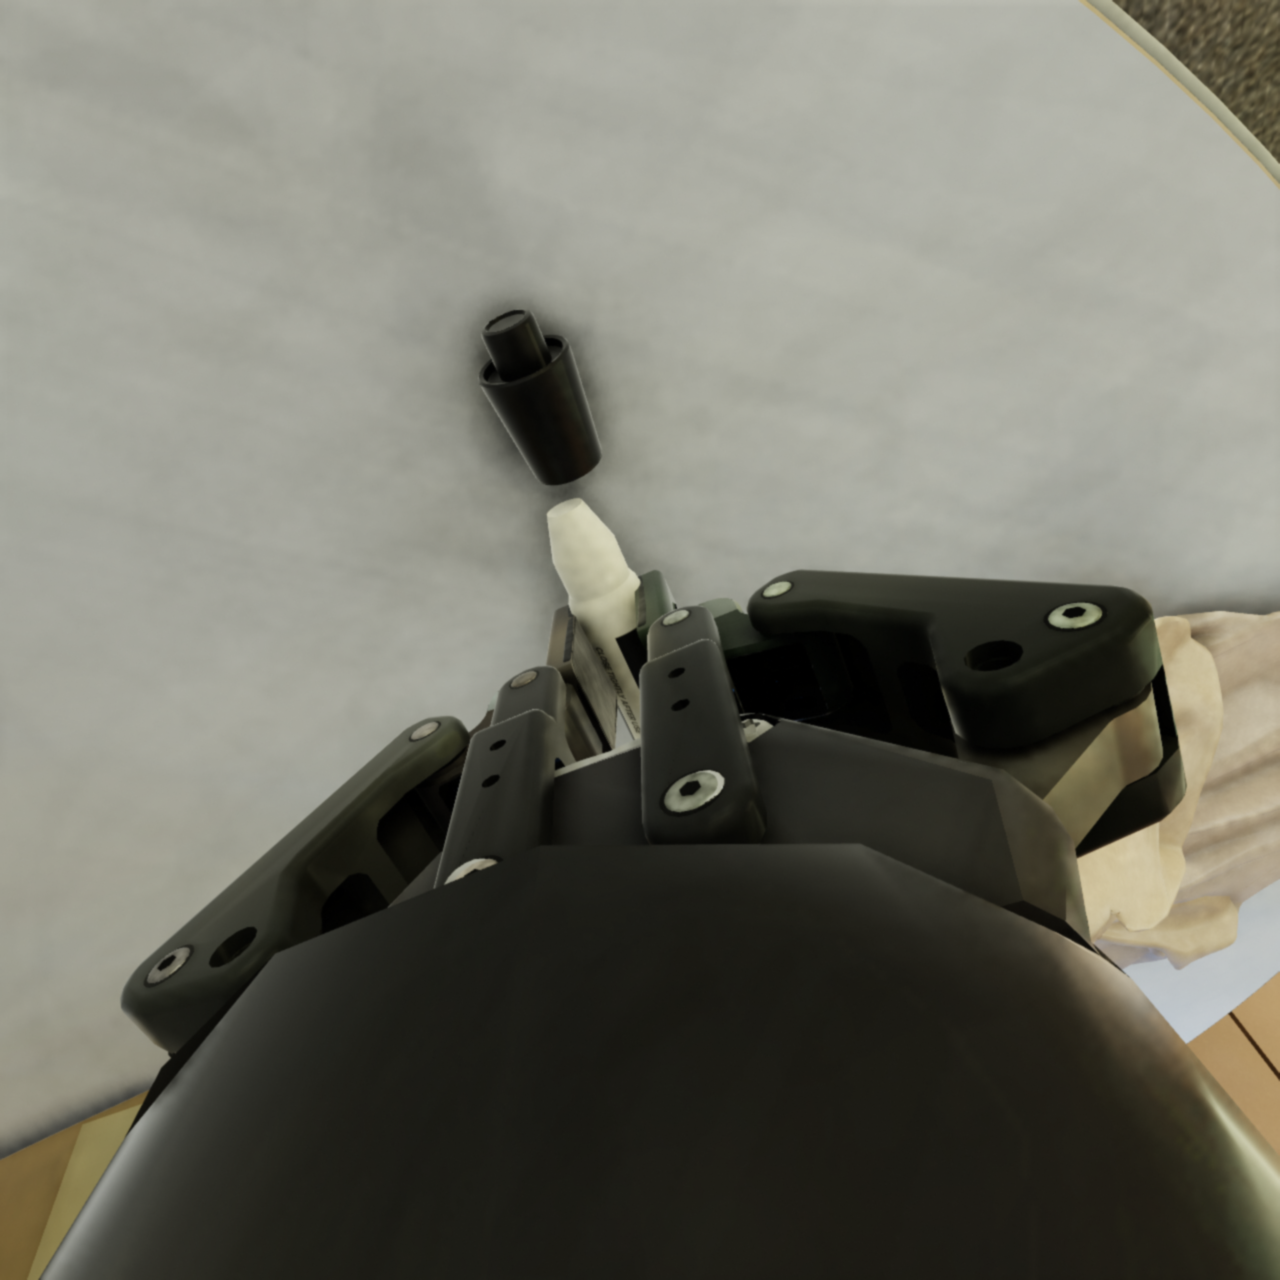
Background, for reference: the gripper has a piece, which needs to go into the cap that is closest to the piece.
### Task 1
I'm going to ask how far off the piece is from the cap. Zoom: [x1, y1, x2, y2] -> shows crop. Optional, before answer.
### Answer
[370, 390, 730, 750]
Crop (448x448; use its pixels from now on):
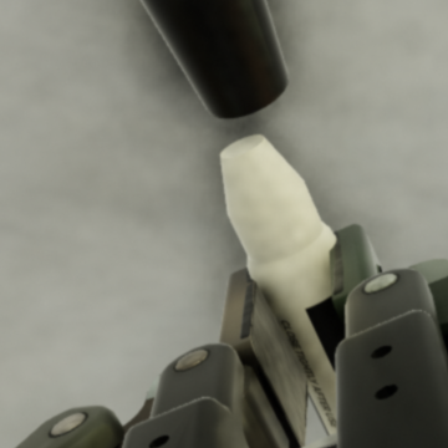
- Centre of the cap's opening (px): x=246, y=90
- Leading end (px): x=241, y=146
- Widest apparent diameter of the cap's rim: 85 px
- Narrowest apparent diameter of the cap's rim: 41 px
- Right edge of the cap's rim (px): x=286, y=72
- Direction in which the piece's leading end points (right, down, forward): [-0.36, -0.80, -0.48]
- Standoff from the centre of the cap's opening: 6.4 mm
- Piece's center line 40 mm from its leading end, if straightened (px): x=318, y=307
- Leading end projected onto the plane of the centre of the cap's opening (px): x=227, y=115
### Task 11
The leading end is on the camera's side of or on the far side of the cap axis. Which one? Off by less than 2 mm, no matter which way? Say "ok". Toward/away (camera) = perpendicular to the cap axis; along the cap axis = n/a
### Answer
Camera's side
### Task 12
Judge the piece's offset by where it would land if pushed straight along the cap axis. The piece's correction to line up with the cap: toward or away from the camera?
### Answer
Away
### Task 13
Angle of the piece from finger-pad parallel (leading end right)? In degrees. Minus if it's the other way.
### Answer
1
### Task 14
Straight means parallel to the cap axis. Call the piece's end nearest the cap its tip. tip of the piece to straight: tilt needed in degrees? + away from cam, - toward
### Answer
-13°
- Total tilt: 13°
